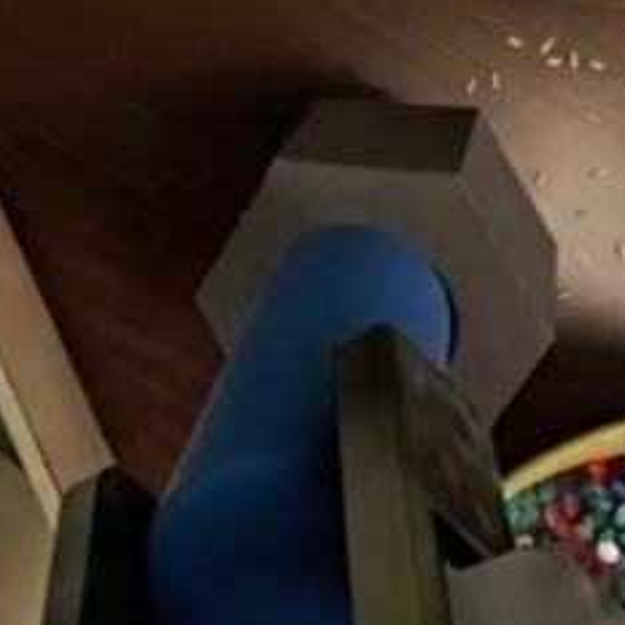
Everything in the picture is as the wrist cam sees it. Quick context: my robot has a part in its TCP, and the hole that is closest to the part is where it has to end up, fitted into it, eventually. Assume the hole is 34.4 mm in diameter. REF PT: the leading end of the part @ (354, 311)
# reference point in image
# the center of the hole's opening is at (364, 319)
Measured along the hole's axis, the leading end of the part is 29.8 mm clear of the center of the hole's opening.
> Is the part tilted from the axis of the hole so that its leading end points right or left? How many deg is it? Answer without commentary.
Left, 4 deg
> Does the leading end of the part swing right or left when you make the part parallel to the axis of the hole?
Right
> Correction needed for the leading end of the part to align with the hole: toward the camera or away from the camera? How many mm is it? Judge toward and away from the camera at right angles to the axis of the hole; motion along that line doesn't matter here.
Away, 17.3 mm
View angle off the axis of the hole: 29 deg
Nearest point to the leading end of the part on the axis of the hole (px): (330, 407)
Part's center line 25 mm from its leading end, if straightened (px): (317, 398)
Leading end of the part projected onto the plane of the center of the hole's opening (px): (386, 235)
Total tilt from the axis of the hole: 4 deg
